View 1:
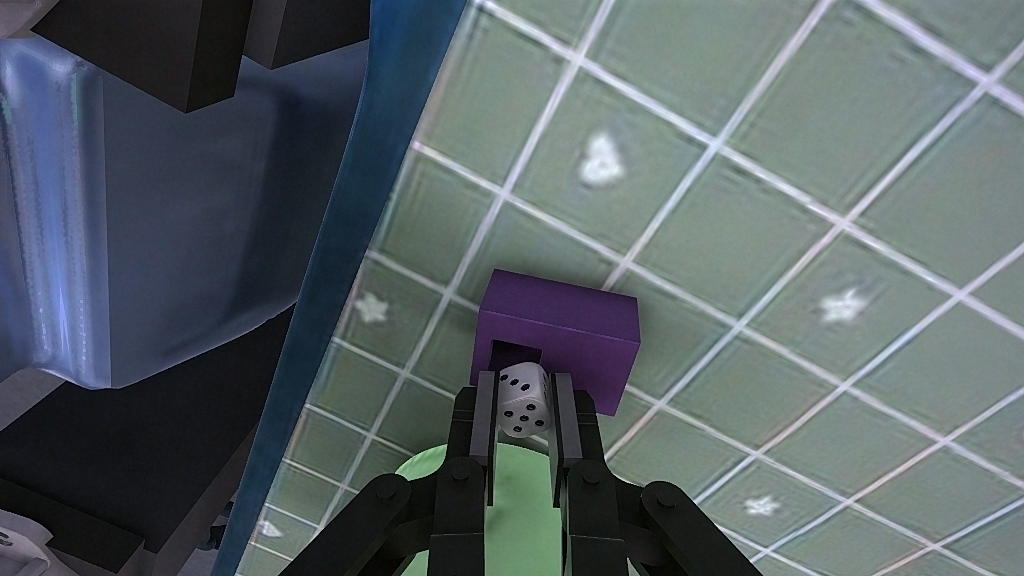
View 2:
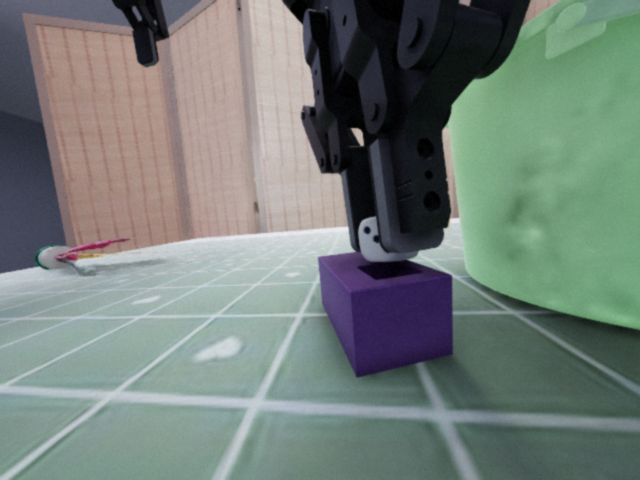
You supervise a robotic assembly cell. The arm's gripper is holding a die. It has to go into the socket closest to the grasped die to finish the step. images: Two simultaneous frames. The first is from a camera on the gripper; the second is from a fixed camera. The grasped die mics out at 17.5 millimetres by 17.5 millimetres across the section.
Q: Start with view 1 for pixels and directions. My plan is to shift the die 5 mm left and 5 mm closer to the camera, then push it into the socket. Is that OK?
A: No. Swing the die's rear end 8.3° left, pivoting on its leading end. Roll it 30.8° clockwise, as seen from its rear end. Then make that move, and push it straight in.
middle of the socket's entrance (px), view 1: [513, 364]
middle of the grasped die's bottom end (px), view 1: [523, 381]
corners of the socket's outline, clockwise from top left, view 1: [491, 338], [543, 349], [534, 388], [485, 377]
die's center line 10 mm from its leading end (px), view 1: [523, 402]
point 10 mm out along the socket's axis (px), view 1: [508, 383]
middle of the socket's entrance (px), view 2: [387, 269]
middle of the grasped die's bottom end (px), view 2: [391, 259]
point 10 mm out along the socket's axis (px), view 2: [386, 243]
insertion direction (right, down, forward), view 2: [0.09, 0.99, 0.13]
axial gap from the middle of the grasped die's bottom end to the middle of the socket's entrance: 2 mm
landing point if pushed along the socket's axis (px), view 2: [391, 264]
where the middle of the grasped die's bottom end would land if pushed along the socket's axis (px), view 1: [524, 376]
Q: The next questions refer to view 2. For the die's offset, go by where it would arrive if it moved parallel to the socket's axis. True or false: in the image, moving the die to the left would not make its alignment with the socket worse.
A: True
